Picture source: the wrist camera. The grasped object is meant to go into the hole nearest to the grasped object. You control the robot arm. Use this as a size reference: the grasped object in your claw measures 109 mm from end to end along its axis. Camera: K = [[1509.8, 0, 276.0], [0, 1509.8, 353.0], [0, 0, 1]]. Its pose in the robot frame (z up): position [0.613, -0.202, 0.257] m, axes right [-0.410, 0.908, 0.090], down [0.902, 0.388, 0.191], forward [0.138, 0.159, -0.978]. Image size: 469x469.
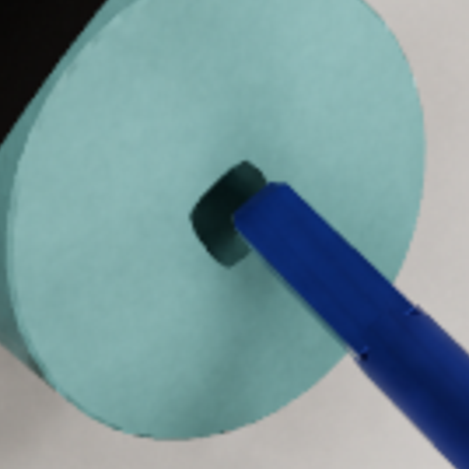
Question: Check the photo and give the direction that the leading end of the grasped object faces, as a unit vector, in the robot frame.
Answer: [-0.20, -0.56, -0.80]
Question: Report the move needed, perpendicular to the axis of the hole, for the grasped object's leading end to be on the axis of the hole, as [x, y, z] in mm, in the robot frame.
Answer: [1.7, -0.6, 0.4]
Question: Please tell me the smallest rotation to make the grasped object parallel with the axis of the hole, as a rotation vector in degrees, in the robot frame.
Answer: [2, -10, 6]
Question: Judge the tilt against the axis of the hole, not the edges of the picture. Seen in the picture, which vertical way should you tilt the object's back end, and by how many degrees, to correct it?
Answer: Up, 11°
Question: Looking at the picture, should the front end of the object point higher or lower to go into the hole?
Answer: lower
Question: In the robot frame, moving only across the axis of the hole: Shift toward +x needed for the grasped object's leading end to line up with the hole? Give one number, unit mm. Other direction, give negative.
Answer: 2
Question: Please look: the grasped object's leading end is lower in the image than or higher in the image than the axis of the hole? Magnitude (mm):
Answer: 2 mm higher
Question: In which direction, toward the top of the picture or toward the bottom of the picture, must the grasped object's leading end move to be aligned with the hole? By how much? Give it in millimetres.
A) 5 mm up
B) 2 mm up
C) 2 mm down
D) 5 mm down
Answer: C
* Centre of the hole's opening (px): (236, 214)
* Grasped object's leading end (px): (261, 211)
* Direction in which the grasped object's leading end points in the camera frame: [-0.50, -0.55, 0.67]
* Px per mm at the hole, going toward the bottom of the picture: 8.3
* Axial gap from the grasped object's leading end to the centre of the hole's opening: 3 mm
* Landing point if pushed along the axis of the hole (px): (246, 203)
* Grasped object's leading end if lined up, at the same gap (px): (251, 222)
